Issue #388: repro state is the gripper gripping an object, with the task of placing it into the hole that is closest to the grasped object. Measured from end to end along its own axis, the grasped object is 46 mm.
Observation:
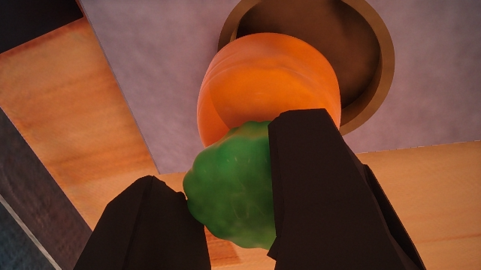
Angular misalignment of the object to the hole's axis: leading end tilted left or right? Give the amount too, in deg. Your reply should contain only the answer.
5° left
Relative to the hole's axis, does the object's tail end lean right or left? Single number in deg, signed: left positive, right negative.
-5
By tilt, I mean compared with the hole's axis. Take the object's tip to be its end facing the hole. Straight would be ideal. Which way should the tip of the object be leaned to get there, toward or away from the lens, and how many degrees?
Away from the lens, 4°
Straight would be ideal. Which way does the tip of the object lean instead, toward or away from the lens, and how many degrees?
Toward the lens, 4°
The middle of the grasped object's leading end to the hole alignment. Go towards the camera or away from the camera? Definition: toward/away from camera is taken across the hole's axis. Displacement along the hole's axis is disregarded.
Towards
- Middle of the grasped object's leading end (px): x=269, y=93
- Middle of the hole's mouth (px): x=300, y=69
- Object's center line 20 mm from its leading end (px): x=263, y=138
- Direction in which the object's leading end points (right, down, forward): [0.13, -0.61, 0.78]
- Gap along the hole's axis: 3.3 mm
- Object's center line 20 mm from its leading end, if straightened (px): x=257, y=131
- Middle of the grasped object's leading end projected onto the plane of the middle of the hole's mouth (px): x=271, y=88
